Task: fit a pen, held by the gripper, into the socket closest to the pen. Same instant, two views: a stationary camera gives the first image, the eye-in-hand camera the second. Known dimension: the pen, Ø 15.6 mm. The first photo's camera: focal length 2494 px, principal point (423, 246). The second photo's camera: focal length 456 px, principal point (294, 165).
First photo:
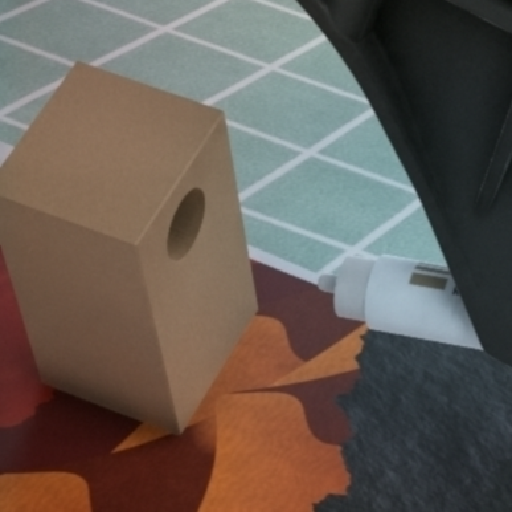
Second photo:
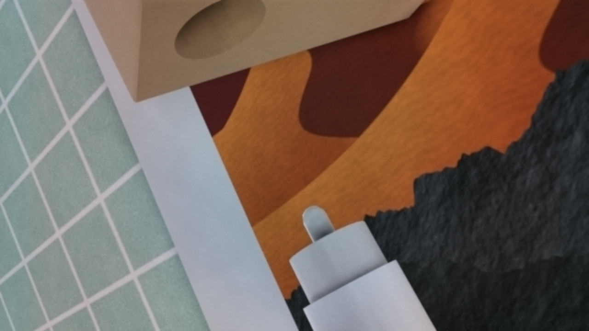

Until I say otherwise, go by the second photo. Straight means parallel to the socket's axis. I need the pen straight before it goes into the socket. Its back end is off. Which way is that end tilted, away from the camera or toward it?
Toward the camera.

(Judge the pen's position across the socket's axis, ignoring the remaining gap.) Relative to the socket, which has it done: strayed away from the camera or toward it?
away

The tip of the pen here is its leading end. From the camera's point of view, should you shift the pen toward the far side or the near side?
The near side

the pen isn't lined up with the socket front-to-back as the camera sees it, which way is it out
back, away from the camera

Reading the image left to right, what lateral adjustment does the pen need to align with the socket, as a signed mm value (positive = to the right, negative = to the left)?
+1 mm

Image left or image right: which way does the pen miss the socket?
Image left

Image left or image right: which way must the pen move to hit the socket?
Image right
